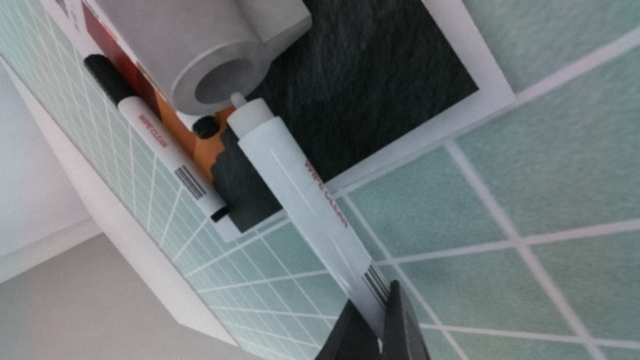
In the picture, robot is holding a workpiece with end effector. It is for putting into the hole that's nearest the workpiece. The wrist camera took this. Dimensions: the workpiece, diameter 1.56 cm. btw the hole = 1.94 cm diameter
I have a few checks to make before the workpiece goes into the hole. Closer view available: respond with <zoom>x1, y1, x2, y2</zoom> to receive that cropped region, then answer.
<zoom>120, 30, 360, 270</zoom>
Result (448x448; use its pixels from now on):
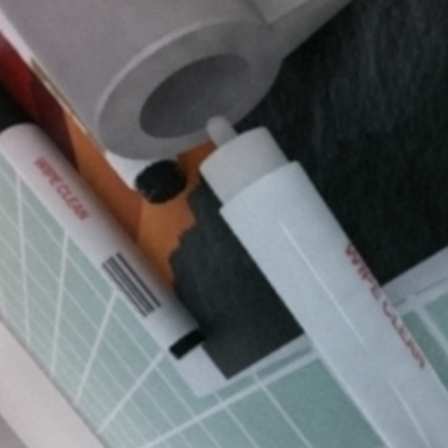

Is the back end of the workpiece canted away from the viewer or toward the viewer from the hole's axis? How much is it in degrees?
7 degrees away

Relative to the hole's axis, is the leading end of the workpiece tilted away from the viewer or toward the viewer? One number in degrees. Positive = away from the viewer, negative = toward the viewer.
-7
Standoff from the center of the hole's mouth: 1.9 mm
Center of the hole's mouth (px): (199, 99)
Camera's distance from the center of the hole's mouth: 7.6 cm
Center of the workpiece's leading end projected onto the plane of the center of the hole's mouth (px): (204, 108)
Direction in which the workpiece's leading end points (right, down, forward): [-0.54, -0.82, -0.20]
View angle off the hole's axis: 64 degrees

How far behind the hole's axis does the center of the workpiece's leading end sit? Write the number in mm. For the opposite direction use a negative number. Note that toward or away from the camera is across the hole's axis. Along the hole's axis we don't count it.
3.4
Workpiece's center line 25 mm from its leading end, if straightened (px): (300, 243)
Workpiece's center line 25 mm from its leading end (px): (298, 244)
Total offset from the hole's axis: 3.4 mm
